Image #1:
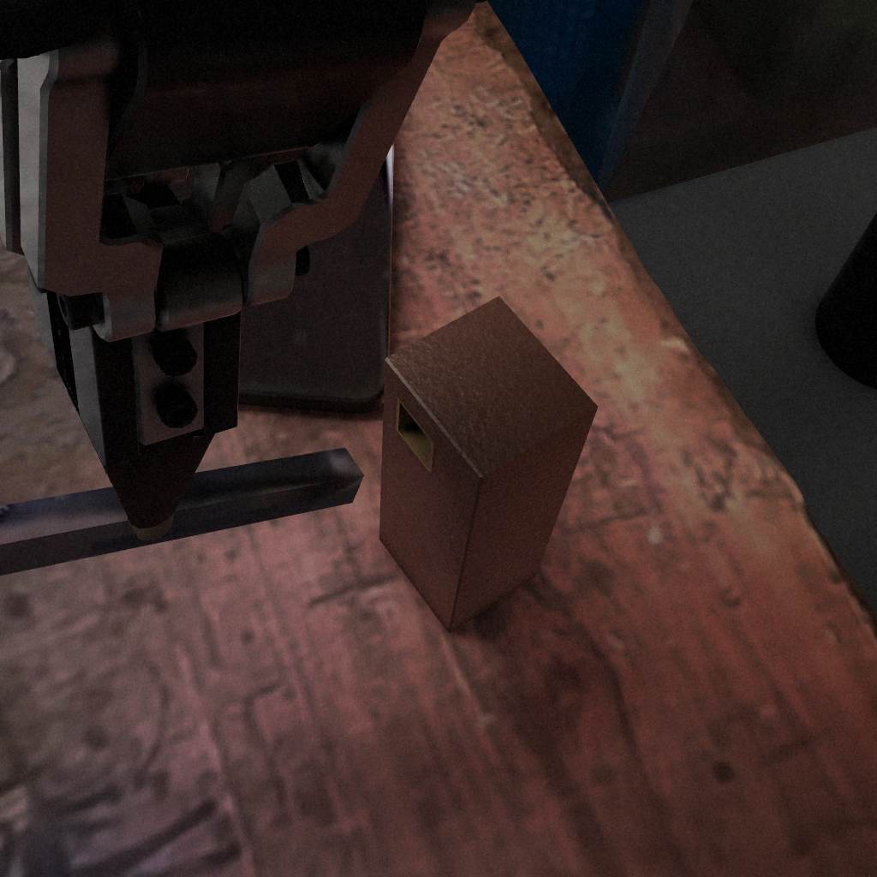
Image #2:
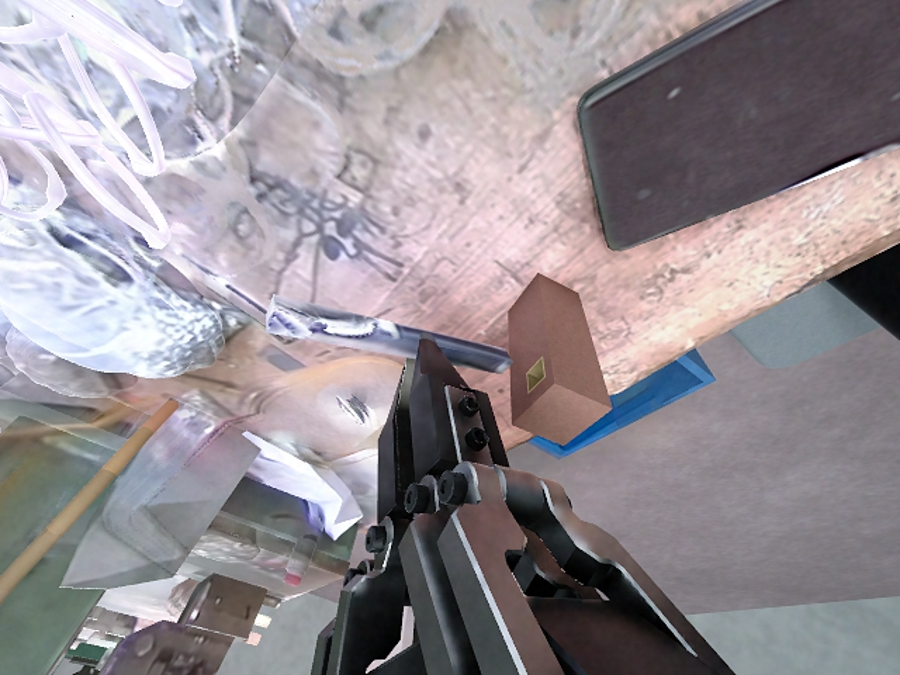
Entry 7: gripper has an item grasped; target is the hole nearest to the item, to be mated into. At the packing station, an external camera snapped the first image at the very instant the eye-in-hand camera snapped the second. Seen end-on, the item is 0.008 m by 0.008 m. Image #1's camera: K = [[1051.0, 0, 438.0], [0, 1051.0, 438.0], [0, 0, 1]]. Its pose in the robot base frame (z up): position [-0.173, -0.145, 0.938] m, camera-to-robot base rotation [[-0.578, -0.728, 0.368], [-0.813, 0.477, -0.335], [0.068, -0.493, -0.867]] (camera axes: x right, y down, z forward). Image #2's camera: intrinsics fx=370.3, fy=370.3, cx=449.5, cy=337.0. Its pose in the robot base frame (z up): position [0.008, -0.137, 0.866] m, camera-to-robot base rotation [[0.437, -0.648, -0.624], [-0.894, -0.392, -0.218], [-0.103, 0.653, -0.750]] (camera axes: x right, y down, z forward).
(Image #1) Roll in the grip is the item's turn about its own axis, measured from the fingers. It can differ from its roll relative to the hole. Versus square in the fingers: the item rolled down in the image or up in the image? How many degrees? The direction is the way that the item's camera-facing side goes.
down, 1°

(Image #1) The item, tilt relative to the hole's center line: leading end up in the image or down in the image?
down

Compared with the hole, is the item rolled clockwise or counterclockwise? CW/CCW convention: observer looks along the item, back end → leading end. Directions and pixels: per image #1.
counterclockwise

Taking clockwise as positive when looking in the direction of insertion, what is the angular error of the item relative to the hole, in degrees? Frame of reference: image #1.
-7°

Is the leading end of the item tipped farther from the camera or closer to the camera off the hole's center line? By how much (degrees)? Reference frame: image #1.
farther, 19°

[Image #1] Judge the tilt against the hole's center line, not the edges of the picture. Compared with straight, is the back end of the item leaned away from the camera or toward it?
Toward the camera

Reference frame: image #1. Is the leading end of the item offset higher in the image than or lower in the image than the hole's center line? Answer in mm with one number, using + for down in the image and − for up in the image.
0.2
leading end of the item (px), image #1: (349, 475)
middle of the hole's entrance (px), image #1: (414, 436)
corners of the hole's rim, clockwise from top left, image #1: (399, 402), (431, 442), (428, 468), (398, 430)
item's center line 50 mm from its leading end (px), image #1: (106, 520)
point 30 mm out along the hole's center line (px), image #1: (289, 508)
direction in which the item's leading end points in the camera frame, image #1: [0.79, -0.14, 0.60]
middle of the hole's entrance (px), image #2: (535, 374)
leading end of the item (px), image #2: (503, 361)
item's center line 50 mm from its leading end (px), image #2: (405, 341)
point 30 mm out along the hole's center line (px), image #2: (476, 348)
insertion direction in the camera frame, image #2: [0.89, 0.39, 0.22]
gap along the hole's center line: 16.2 mm
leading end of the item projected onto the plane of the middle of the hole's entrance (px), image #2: (535, 375)
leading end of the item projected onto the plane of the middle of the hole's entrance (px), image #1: (415, 436)

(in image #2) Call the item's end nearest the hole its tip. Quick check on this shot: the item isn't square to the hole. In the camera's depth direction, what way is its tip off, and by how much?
Away from the camera, 23°
